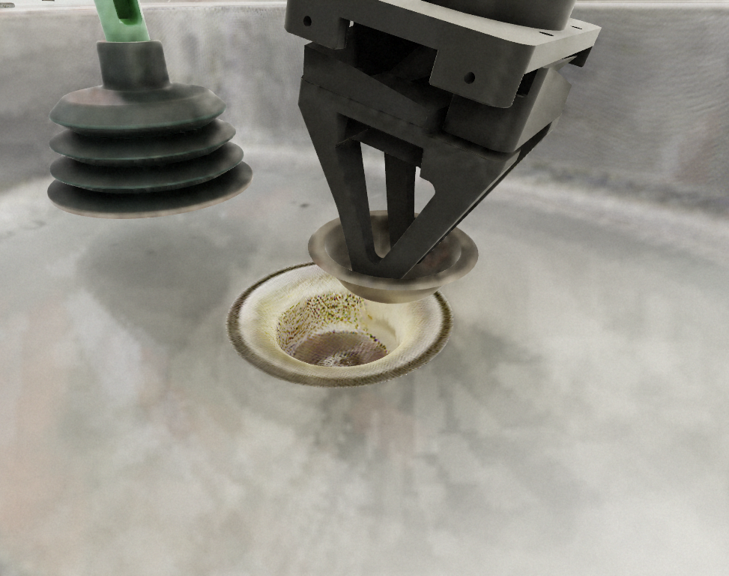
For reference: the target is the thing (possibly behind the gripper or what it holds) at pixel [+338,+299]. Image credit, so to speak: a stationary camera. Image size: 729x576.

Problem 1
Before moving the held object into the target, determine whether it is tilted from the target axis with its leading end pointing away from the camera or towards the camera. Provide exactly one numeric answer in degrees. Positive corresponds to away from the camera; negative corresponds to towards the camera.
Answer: 1
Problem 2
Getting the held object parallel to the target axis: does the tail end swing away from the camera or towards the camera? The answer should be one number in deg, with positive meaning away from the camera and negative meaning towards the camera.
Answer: 1
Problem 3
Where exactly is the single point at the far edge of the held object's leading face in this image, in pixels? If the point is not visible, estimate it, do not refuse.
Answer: (388, 256)
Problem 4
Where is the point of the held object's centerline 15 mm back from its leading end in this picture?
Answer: (391, 248)
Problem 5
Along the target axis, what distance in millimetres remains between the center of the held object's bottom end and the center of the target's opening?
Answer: 3.3 mm
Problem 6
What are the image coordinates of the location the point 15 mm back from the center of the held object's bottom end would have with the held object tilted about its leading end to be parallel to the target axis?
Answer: (391, 248)
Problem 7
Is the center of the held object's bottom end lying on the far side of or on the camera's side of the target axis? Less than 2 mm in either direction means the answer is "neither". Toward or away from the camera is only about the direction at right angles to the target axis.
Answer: Far side
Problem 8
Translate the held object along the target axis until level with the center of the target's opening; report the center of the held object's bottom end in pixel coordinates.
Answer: (389, 286)
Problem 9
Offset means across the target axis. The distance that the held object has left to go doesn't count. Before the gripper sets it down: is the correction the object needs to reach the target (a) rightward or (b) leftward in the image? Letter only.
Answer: b
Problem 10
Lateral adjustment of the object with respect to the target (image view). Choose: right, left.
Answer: Left
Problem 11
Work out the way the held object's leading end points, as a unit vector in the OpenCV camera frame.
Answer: [-0.01, 0.84, 0.54]
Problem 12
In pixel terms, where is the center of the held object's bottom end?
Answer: (389, 279)
